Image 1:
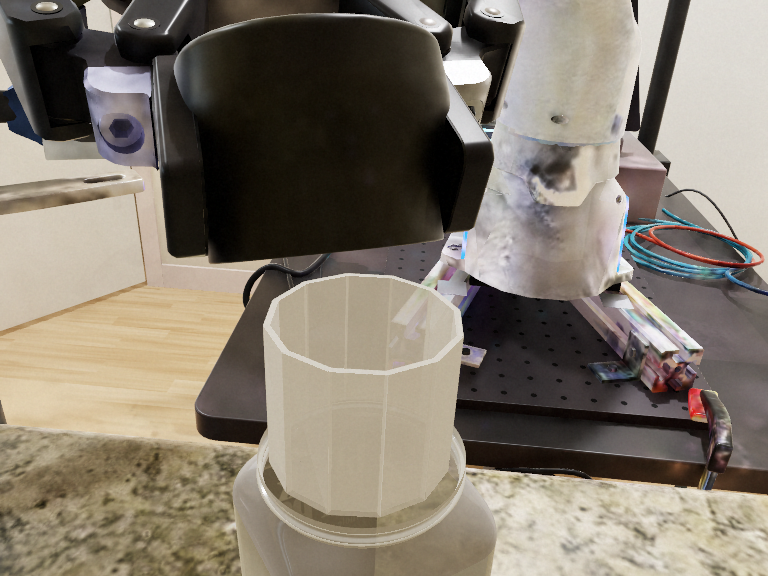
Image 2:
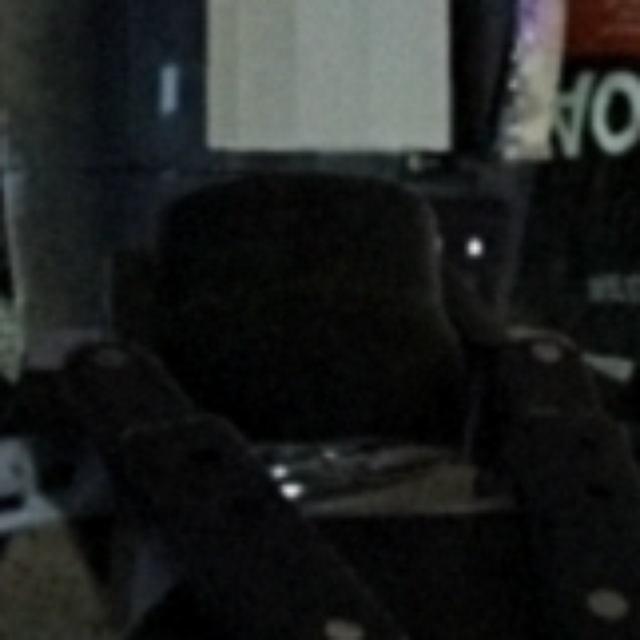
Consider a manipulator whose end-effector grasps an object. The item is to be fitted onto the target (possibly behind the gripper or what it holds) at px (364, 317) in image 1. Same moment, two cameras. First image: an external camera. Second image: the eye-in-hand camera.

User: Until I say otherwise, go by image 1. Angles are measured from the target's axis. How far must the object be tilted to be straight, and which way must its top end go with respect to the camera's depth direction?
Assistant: 24 degrees, top end toward the camera
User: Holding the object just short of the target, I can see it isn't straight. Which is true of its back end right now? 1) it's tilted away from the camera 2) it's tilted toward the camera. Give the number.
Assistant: 1
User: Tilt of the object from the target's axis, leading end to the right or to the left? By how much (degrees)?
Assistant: 7° right
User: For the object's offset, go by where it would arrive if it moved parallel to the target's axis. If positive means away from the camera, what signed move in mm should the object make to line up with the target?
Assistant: -3 mm
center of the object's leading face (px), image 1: x=328, y=252
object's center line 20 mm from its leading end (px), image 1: x=317, y=152
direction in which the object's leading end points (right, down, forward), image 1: [0.10, 0.99, 0.08]
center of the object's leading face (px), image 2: x=293, y=228
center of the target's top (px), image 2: x=327, y=148
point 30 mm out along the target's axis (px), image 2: x=323, y=323
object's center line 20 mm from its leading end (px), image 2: x=299, y=346
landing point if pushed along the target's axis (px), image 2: x=294, y=146
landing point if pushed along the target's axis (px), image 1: x=327, y=310
